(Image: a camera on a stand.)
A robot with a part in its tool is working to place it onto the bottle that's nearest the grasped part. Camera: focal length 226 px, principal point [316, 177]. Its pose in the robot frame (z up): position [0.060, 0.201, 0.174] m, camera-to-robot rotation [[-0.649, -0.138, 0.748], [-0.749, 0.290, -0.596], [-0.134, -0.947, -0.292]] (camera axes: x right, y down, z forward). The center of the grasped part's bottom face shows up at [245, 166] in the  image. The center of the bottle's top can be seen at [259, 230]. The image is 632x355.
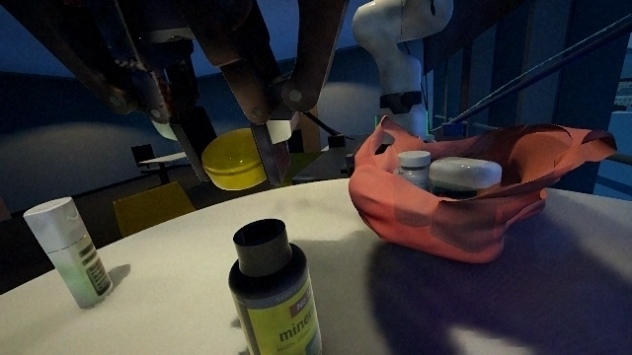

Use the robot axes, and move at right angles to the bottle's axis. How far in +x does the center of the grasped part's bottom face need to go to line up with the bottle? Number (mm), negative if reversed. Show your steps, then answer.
Move right ≈ -0.4 mm, along [-0.36, -0.93, 0.00]
Move away from the camera ≈ -9.6 mm, along [0.93, -0.36, 0.00]
x: -0.4 × -0.36 + -9.6 × 0.93 = -8.8 mm
Final answer: -8.8
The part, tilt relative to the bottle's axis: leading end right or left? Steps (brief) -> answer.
Leading end at [245, 166]
10 mm back along its center line: [239, 152]
If it were straight, that would be at [241, 149]
The difference has a component of 2.5 px left
At about 1.81 px/mm, that's 2.5 / 1.81 = 1.4 mm
Its upper end leans asin(1.4 / 10) = 8° that way, so its leading end points right
Final answer: right
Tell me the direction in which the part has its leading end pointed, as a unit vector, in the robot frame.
[0.33, -0.28, -0.90]
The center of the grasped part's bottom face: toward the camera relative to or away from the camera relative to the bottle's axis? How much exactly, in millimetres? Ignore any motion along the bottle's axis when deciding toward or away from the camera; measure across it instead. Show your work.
Leading end at [245, 166], bottle at [259, 230]
Gap along the axis ≈ 39.2 mm
Pushed straight on, it lands at [258, 224]
Its miss has a component of 6.8 px away from the camera
Scale that way ≈ 0.71 px/mm
Offset = 6.8 / 0.71 = 9.6 mm
Final answer: away, 9.6 mm
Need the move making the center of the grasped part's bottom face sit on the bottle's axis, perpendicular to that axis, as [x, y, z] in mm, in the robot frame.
[-8.8, 3.9, 0.0]
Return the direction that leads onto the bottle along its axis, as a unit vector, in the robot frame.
[0.00, 0.00, -1.00]
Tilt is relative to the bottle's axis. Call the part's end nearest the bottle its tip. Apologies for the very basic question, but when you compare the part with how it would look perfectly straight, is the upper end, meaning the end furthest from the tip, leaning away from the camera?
No
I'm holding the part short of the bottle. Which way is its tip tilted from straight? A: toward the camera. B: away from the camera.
B
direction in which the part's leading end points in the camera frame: [0.11, 0.73, 0.68]
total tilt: 26 deg
